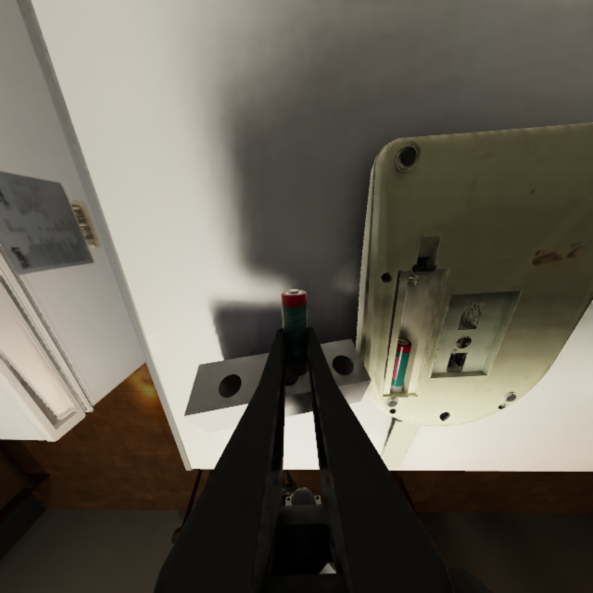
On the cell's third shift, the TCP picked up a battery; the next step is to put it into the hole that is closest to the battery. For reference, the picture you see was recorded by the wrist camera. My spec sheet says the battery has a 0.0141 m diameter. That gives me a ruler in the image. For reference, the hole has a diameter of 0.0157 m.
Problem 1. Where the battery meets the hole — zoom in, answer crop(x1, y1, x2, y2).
crop(230, 290, 410, 470)
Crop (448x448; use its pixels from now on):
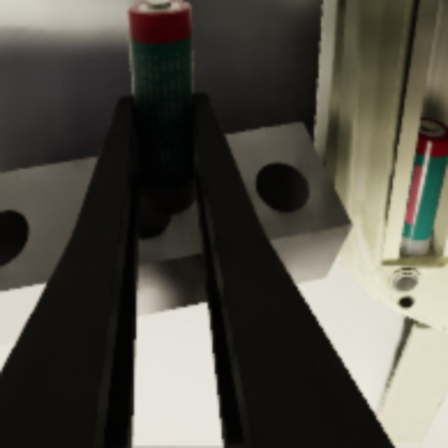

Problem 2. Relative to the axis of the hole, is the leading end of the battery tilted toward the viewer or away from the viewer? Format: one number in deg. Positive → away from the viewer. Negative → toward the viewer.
-24

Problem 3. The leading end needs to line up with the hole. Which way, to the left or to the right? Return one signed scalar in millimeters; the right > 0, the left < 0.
-7

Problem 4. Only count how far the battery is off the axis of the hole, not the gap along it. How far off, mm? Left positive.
-7 mm

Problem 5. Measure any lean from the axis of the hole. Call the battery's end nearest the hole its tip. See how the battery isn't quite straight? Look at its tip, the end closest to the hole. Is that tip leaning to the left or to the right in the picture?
Left

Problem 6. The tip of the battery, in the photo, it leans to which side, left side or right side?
left

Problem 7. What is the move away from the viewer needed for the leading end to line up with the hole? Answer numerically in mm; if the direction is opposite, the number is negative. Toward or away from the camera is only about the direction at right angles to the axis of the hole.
+7
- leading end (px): (168, 196)
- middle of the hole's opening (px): (145, 211)
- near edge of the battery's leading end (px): (173, 216)
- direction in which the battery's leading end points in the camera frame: [0.04, 0.96, 0.28]
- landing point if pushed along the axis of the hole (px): (172, 232)
